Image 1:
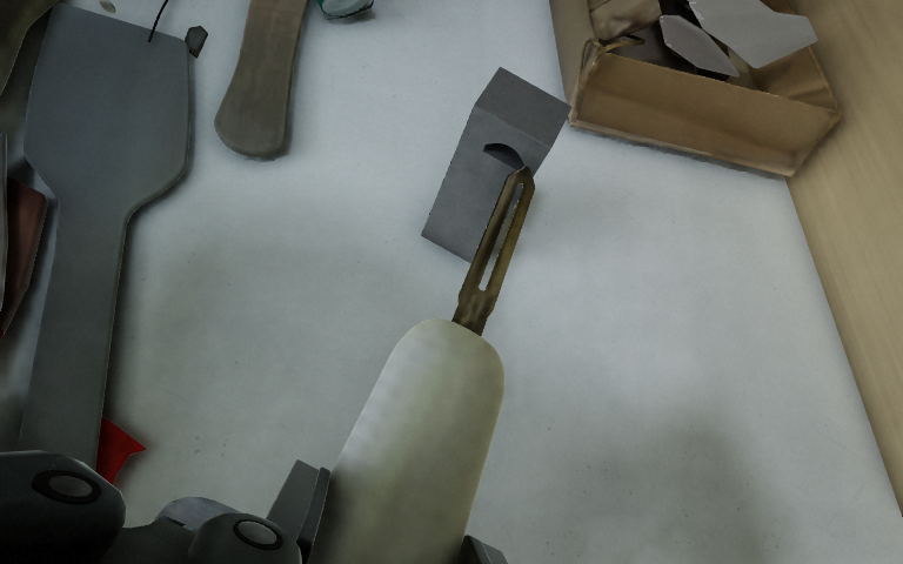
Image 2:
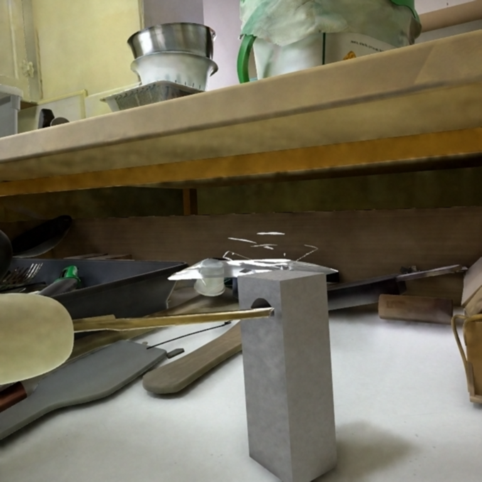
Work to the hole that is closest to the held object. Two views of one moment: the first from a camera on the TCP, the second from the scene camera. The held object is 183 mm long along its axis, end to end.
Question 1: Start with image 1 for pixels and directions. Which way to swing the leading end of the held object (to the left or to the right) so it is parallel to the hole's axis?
right

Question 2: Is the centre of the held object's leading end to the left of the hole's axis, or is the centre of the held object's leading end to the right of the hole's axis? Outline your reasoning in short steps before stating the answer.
Leading end at (527, 166), hole at (505, 154)
Gap along the axis ≈ 1.1 mm
Pushed straight in, it lands at (528, 164)
Its miss has a component of 25.6 px to the right
Scale that way ≈ 3.09 px/mm
Offset = 25.6 / 3.09 = 8.3 mm
Answer: right

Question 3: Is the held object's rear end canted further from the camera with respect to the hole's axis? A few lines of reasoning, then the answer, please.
Leading end at (527, 166)
50 mm back along its center line: (482, 281)
If it were straight, that would be at (467, 282)
The difference has a component of 7.4 px nearer to the camera
At about 2.04 px/mm, that's 7.4 / 2.04 = 3.6 mm
Its rear end leans asin(3.6 / 50) = 4° that way, so its leading end points further from the camera
Answer: no
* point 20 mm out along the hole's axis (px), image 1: (482, 194)
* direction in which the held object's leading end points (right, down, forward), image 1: [0.33, -0.74, 0.59]
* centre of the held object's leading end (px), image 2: (273, 308)
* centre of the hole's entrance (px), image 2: (261, 307)
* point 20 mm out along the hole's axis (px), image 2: (216, 317)
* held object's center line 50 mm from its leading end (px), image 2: (141, 327)
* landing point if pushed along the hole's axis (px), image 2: (275, 308)
